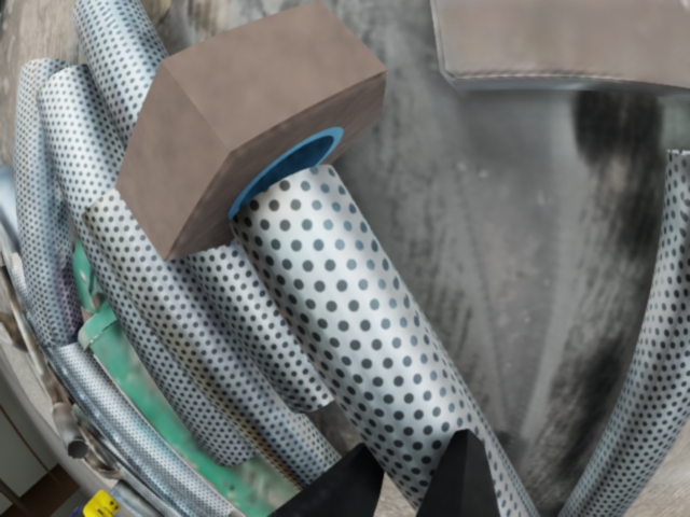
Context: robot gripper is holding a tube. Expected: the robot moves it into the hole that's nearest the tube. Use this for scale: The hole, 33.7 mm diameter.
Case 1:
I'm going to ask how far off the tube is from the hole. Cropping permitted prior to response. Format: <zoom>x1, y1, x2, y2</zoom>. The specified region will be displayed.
<zoom>100, 97, 520, 517</zoom>
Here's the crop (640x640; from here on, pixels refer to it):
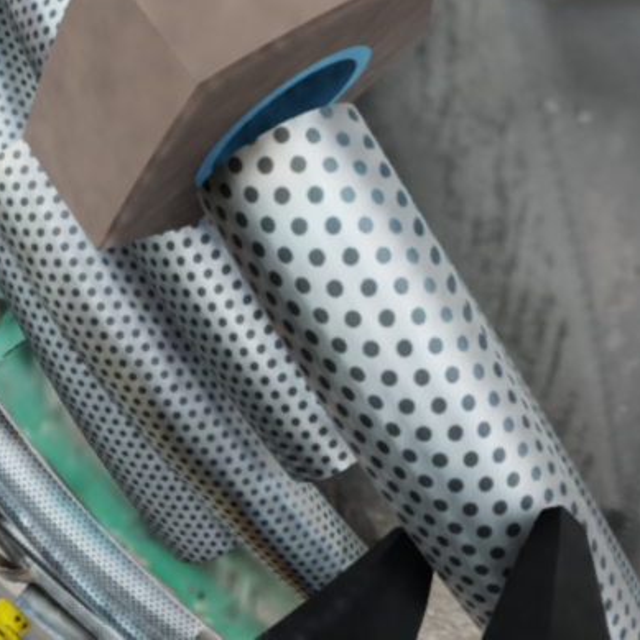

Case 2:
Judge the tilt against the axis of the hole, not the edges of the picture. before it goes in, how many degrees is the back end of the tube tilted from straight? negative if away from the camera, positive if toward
+4°

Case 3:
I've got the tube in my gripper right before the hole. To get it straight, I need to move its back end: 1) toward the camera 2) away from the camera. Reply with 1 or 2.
2

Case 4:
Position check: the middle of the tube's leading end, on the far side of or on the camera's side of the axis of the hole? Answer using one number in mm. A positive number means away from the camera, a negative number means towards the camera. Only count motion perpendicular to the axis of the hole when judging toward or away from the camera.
-1

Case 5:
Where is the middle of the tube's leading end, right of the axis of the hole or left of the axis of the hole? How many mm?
5 mm left

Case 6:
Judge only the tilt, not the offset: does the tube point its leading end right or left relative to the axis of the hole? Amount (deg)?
8° right

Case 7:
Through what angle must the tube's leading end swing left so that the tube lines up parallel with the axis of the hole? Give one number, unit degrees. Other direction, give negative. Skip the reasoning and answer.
8

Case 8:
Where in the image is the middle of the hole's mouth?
(284, 119)

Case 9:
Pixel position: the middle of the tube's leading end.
(277, 154)

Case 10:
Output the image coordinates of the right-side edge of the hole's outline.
(356, 64)

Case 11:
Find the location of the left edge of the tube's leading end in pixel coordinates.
(202, 201)

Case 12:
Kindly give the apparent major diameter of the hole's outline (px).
183

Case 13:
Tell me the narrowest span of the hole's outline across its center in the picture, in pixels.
40

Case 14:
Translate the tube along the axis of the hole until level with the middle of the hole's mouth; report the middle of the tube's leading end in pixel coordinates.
(262, 135)

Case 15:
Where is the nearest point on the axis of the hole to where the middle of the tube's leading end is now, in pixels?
(300, 138)

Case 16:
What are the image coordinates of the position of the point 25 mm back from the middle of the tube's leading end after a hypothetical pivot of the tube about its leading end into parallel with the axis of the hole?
(363, 262)
